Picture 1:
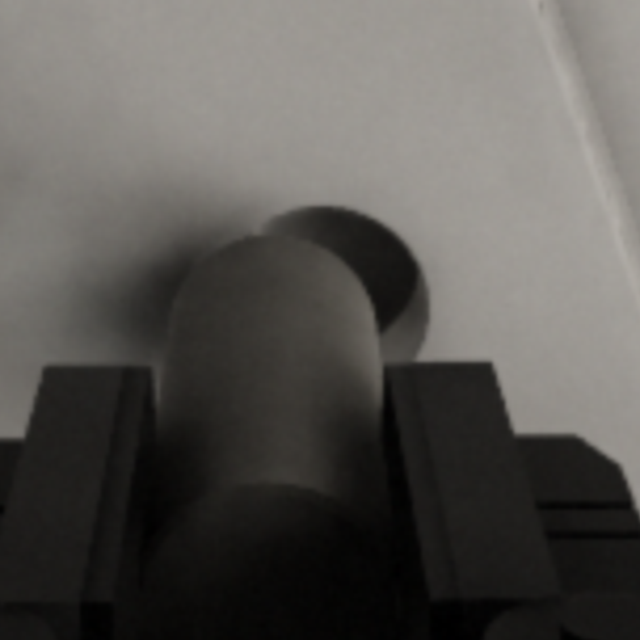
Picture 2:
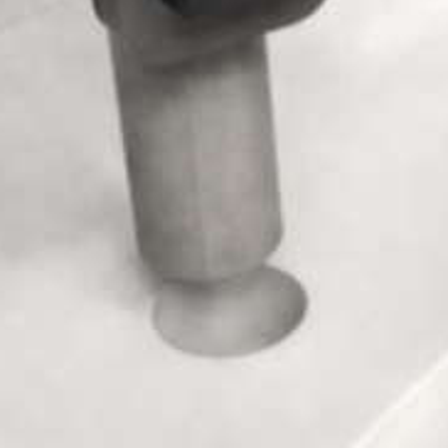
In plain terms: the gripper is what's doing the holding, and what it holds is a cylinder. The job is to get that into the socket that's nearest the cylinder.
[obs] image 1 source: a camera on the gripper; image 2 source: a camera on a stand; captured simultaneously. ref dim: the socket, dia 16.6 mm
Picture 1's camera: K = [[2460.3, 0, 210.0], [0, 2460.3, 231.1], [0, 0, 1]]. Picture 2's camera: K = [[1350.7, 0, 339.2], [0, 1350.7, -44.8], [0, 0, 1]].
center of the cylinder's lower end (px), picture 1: [272, 332]
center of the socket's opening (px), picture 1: [321, 309]
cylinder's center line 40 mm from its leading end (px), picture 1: [268, 547]
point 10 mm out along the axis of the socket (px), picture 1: [321, 350]
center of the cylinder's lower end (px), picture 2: [211, 239]
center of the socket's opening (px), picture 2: [229, 306]
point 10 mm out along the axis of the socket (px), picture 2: [221, 228]
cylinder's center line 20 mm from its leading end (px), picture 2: [192, 78]
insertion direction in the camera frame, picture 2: [0.05, 0.93, 0.38]
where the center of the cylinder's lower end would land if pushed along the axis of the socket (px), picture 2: [216, 288]
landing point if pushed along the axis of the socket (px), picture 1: [273, 306]

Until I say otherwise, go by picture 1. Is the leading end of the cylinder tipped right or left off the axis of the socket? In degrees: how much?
left, 1 degree

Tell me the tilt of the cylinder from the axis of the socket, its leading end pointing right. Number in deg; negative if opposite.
-1
